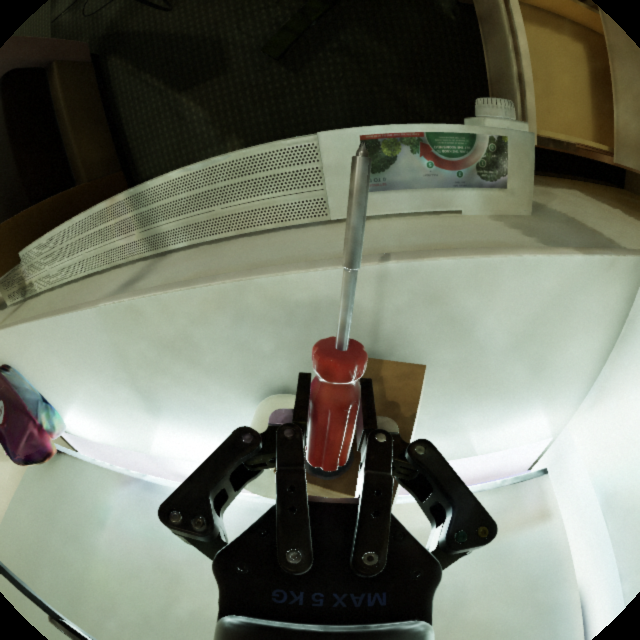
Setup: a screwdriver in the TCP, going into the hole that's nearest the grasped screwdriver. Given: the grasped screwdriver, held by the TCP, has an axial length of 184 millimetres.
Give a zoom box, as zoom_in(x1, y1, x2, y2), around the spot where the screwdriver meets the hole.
zoom_in(200, 360, 390, 550)
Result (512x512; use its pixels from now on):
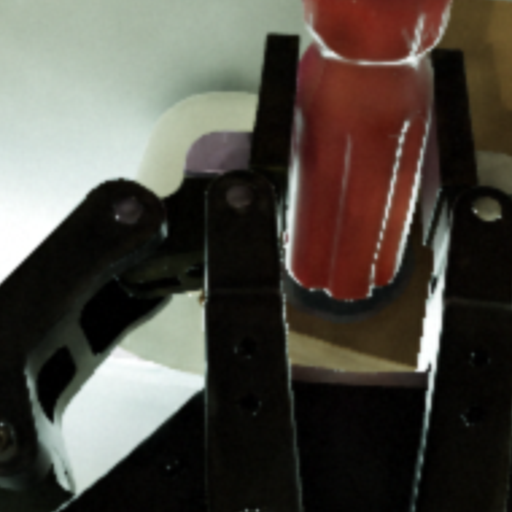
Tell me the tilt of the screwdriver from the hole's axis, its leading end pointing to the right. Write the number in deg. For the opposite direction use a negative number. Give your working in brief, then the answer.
Leading end at (341, 259)
50 mm back along its center line: (362, 116)
If it were straight, that would be at (303, 146)
The difference has a component of 66.5 px to the right
At about 4.83 px/mm, that's 66.5 / 4.83 = 13.8 mm
Its back end leans asin(13.8 / 50) = 16° that way, so its leading end points to the left
So: -16
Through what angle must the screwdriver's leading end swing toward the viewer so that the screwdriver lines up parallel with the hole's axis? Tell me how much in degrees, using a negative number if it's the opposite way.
-5
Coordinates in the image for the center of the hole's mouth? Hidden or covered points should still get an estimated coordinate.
(345, 260)
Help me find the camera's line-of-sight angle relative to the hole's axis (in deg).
29°
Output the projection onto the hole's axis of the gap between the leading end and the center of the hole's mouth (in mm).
4.0 mm
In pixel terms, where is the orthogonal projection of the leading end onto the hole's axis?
(342, 253)
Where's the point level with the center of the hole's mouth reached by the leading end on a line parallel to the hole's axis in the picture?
(343, 266)
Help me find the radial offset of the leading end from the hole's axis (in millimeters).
2.0 mm
